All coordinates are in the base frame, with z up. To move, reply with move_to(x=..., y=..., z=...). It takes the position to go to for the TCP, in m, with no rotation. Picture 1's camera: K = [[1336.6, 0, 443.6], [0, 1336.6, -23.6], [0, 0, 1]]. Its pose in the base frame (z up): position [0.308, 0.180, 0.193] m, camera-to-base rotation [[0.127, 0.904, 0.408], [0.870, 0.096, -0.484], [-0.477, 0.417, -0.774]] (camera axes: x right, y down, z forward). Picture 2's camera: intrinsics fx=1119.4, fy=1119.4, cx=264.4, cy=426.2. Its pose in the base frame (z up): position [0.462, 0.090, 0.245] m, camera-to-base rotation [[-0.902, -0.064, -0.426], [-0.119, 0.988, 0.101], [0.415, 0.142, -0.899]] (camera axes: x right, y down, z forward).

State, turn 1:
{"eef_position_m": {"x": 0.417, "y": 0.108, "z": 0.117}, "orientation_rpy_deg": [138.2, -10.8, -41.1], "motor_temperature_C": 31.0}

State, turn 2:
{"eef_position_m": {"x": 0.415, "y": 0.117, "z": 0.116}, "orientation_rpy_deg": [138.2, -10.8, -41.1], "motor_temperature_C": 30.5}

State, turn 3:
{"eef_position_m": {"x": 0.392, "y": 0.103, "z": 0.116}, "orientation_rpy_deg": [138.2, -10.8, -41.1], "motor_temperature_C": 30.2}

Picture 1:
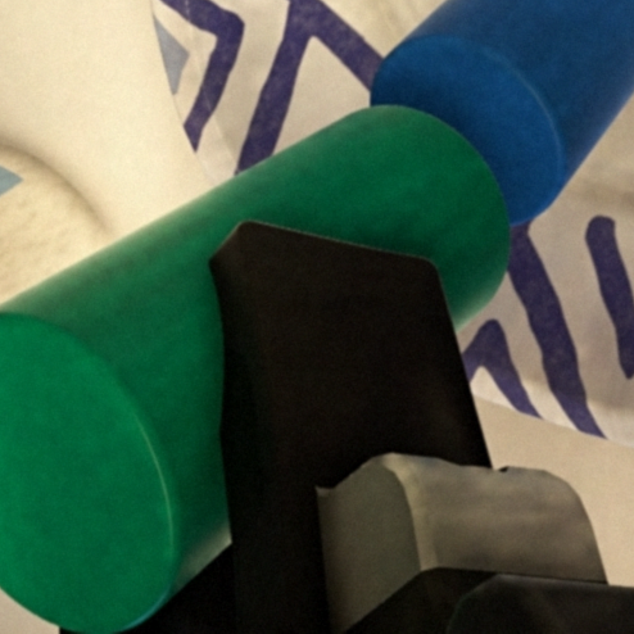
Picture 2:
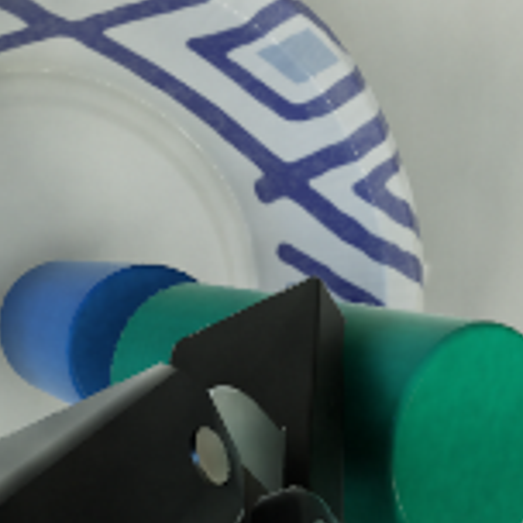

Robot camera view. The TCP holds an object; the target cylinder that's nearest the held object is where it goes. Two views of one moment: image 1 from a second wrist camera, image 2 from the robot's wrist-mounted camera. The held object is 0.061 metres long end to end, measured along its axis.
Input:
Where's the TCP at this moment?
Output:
{"x": 0.392, "y": 0.103, "z": 0.116}
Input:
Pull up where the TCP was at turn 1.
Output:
{"x": 0.417, "y": 0.108, "z": 0.117}
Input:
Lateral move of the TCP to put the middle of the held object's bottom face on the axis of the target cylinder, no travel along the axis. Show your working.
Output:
Now at {"x": 0.392, "y": 0.103, "z": 0.116}
Move by {"x": 0.000, "y": -0.002, "z": 0.000}
x: 0.392 + 0.000 = 0.392
y: 0.103 - 0.002 = 0.101
z: 0.116 + 0.000 = 0.116
Answer: move_to(x=0.392, y=0.101, z=0.116)
